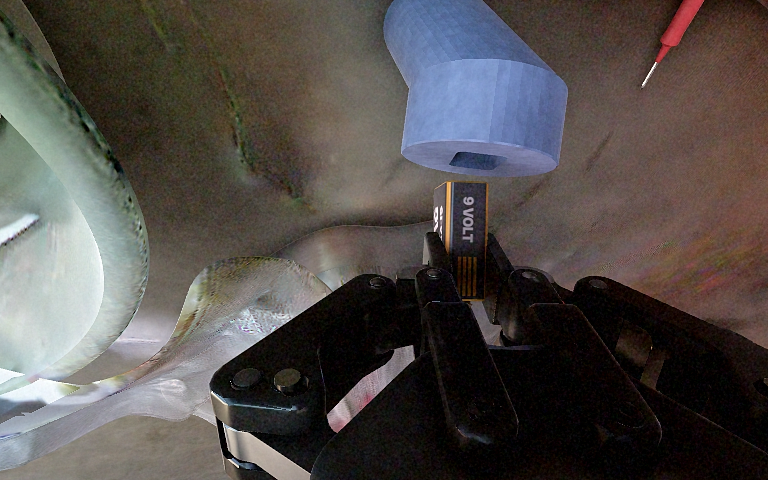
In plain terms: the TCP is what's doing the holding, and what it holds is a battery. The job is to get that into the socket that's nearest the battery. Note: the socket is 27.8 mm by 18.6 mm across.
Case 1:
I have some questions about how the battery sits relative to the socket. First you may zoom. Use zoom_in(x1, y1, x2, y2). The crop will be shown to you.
zoom_in(350, 100, 580, 330)
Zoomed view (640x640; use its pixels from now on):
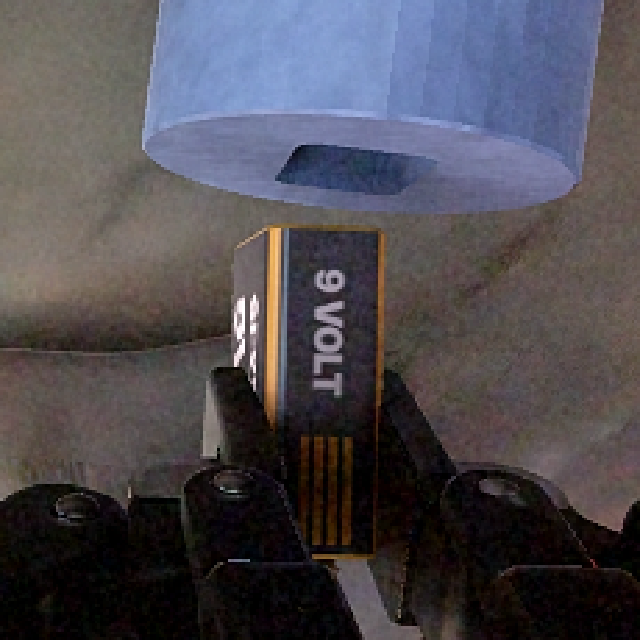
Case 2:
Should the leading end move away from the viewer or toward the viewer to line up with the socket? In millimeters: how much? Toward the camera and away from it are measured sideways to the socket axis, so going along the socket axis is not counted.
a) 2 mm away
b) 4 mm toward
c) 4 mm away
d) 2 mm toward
b
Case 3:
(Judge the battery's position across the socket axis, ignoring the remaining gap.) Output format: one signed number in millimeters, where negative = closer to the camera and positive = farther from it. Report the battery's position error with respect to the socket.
4
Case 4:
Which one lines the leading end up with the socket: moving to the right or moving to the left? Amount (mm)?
right, 5 mm
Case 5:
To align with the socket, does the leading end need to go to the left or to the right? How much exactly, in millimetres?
right, 5 mm
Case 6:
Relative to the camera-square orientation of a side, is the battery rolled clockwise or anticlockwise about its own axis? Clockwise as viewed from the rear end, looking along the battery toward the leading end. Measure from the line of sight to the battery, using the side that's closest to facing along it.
clockwise
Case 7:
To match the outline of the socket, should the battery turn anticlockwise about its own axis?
yes
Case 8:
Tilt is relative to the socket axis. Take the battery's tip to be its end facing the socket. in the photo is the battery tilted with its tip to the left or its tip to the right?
left
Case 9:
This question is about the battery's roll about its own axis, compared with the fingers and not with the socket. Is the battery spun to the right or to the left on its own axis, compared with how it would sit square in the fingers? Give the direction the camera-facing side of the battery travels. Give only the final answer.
right
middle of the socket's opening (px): (351, 171)
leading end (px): (305, 238)
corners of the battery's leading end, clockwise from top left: (230, 248), (269, 222), (392, 227), (334, 252)
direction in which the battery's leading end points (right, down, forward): [0.03, -1.00, 0.01]
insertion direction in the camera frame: [0.13, -0.99, 0.00]
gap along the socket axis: 9 mm
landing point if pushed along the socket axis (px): (313, 174)
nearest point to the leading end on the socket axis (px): (342, 237)
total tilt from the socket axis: 6°
